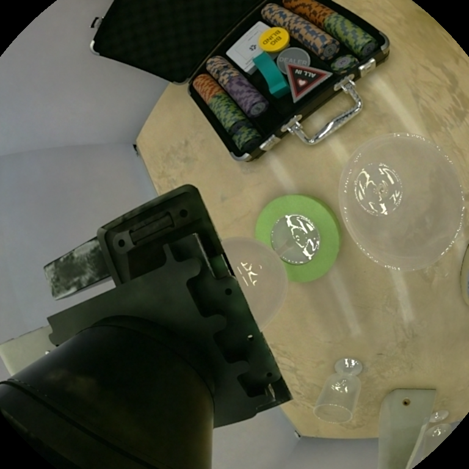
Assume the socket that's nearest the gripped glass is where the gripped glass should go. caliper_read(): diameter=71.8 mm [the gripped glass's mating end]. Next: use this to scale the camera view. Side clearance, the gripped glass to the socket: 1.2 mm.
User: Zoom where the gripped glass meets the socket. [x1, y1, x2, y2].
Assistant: [220, 170, 360, 310]
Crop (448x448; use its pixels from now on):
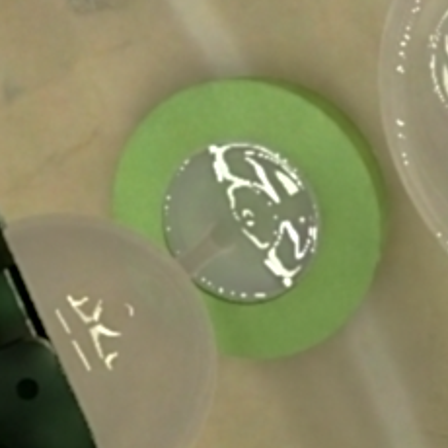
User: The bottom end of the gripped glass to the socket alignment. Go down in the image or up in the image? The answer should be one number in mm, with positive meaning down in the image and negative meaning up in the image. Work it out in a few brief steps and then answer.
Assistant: Leading end at [240, 220], socket at [236, 226]
Gap along the axis ≈ 7.1 mm
Pushed straight in, it lands at [245, 216]
Its miss has a component of 12.3 px up in the image
Scale that way ≈ 2.17 px/mm
Offset = 12.3 / 2.17 = 5.7 mm
Answer: 5.7
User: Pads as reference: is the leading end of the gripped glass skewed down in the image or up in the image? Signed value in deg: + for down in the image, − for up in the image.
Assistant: 0
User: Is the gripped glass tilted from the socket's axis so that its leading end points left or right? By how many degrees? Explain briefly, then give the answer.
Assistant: Leading end at [240, 220]
50 mm back along its center line: [197, 257]
If it were straight, that would be at [194, 255]
The difference has a component of 3.1 px right
At about 2.57 px/mm, that's 3.1 / 2.57 = 1.2 mm
Its rear end leans asin(1.2 / 50) = 1° that way, so its leading end points left
Answer: left, 1°
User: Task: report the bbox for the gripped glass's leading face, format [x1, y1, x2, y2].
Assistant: [165, 137, 321, 298]
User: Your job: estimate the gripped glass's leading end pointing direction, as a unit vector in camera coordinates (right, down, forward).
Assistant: [0.57, -0.25, 0.78]
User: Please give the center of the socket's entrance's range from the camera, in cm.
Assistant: 29.0 cm
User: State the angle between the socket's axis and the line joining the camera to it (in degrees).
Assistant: 25°
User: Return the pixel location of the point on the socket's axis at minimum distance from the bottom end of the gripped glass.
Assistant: [230, 231]
